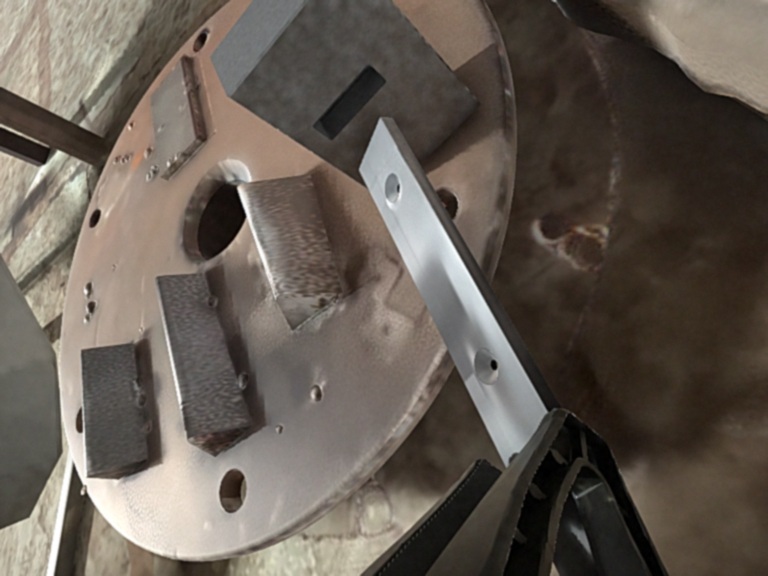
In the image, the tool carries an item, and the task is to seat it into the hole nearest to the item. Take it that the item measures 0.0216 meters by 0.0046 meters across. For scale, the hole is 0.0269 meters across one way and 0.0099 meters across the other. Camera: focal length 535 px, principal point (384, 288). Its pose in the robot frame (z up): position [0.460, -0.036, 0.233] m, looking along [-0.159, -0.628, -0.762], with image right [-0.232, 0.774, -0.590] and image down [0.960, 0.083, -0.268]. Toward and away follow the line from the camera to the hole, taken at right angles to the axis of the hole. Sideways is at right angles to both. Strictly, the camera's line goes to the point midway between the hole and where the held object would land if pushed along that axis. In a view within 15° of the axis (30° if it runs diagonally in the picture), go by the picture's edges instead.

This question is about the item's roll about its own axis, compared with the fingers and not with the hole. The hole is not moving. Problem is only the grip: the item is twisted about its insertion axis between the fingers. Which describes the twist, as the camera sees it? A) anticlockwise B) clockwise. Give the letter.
A
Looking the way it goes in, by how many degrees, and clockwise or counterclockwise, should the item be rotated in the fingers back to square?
It should be rotated 15° clockwise back to square.
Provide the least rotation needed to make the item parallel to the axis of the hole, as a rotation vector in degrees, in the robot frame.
[1, -1, 5]
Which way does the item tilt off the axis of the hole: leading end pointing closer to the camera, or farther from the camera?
Closer
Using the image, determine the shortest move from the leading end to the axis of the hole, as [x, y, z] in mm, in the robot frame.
[-1.8, 1.8, 8.8]
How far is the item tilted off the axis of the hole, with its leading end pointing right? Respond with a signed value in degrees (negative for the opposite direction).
4
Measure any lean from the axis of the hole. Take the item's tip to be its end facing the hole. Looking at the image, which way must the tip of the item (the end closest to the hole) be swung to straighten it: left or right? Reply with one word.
left
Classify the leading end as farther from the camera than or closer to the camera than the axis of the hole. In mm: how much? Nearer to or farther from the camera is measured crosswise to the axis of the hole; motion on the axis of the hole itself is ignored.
9.1 mm farther
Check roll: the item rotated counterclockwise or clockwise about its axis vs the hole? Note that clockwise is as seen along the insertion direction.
Counterclockwise
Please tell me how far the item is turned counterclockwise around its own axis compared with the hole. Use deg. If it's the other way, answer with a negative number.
30
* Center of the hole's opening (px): (349, 103)
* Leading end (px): (374, 144)
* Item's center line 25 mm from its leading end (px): (403, 197)
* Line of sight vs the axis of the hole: 38 deg
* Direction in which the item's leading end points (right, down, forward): [-0.36, -0.78, 0.51]
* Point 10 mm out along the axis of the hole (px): (360, 120)
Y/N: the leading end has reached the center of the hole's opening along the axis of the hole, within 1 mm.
No
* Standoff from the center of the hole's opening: 12.4 mm
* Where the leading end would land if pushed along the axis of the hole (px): (360, 123)
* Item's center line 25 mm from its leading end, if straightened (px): (406, 191)
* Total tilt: 5 deg
